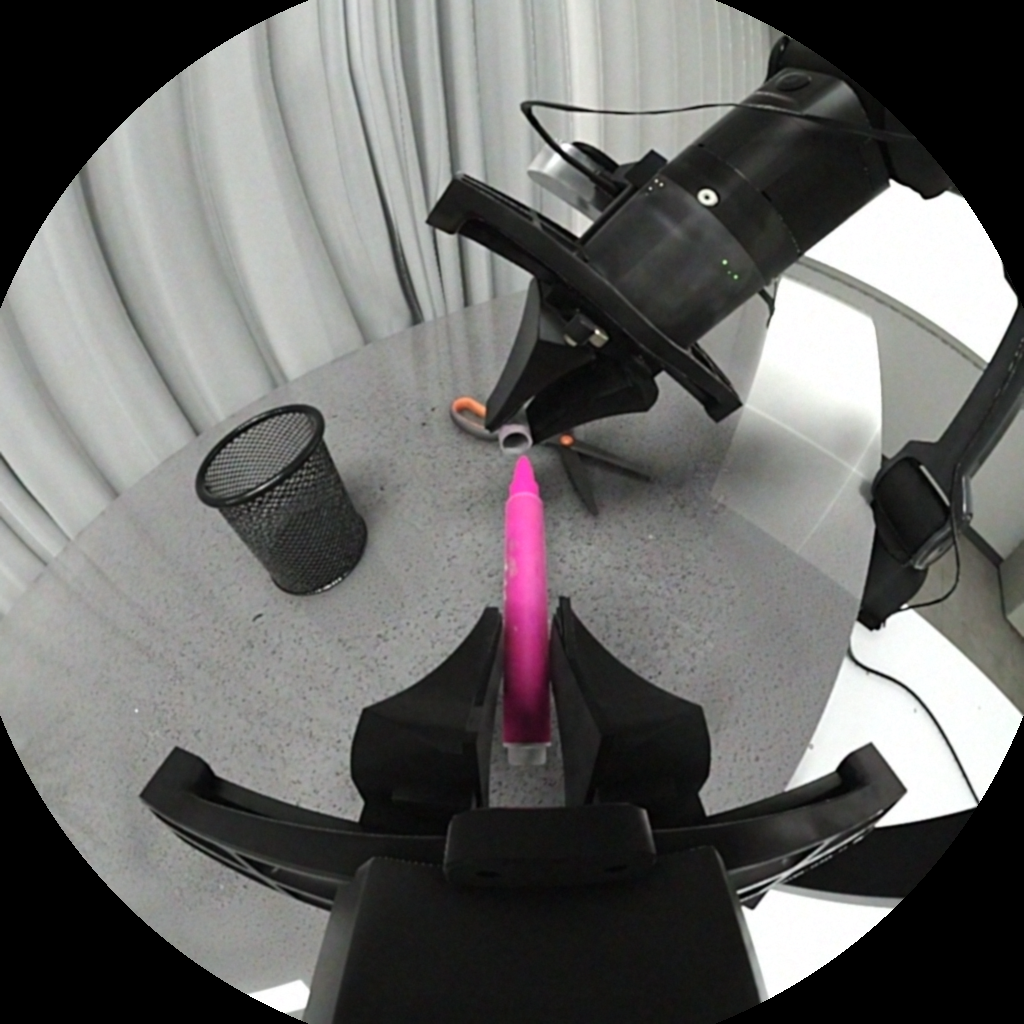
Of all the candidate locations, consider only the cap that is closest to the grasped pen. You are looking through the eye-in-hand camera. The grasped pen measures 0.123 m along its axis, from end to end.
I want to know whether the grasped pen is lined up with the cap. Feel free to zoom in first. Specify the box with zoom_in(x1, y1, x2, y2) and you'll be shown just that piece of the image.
zoom_in(460, 410, 570, 520)
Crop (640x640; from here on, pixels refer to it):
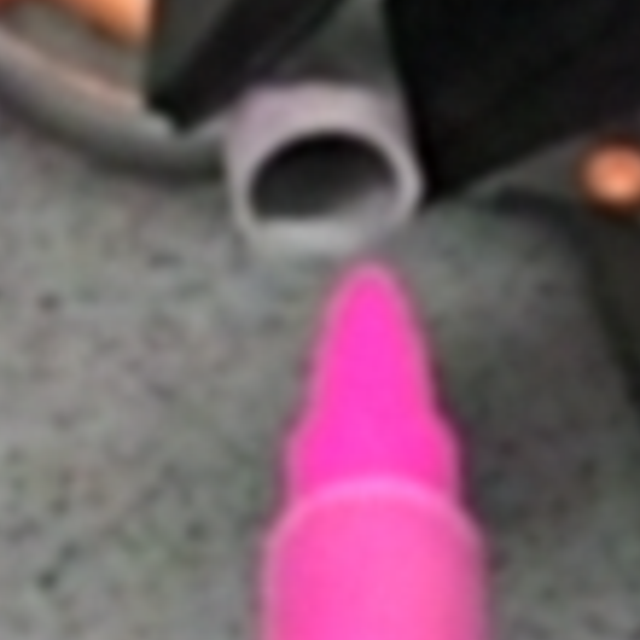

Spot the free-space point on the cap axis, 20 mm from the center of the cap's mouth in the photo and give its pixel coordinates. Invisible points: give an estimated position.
(356, 364)

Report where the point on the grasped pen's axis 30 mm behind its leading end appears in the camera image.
(375, 602)

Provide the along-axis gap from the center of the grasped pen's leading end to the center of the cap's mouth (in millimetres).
10 mm

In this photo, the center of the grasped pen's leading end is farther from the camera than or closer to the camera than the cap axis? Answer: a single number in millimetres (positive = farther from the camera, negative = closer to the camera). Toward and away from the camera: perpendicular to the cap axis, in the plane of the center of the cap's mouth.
0

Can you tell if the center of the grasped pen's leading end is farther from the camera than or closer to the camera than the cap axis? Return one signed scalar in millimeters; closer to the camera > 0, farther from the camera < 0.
0

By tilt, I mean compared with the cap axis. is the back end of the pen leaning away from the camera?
yes

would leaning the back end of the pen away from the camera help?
no

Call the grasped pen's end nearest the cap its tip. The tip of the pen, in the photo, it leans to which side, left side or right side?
right

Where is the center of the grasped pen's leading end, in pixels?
(368, 275)

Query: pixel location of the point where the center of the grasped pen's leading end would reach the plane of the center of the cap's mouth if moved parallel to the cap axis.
(351, 189)

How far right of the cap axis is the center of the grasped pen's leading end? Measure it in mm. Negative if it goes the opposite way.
2

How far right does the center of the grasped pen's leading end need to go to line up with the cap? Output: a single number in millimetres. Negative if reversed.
-2

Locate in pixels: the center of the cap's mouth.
(323, 190)

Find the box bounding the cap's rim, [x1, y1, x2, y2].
[246, 129, 400, 249]

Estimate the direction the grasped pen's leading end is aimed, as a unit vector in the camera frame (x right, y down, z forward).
[0.00, -0.83, 0.56]

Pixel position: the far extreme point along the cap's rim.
(335, 248)

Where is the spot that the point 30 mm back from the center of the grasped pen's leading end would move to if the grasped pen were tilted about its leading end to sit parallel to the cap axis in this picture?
(427, 573)
